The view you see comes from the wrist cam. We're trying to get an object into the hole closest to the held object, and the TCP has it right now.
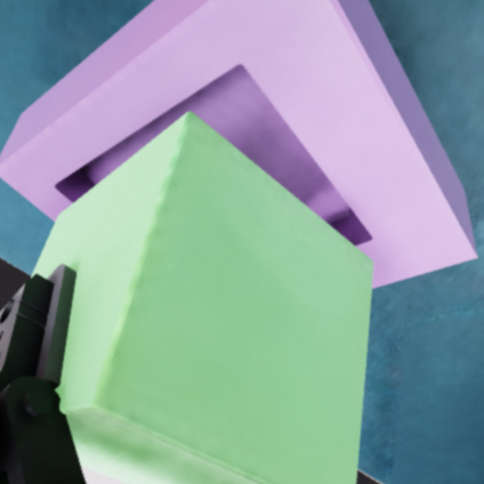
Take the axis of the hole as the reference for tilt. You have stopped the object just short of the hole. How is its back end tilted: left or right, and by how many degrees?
Left, 5°
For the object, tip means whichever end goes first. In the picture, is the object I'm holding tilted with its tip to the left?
No
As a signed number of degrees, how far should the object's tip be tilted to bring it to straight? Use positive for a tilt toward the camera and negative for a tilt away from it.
-9°
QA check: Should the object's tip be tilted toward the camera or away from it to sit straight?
The tip should be tilted 9° away from the camera.
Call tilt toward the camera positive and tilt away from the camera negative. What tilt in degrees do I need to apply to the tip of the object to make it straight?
-9°
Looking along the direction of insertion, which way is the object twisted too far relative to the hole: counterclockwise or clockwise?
counterclockwise
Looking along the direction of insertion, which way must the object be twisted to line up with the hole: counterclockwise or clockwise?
clockwise
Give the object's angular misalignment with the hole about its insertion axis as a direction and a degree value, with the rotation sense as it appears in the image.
anticlockwise 10 deg
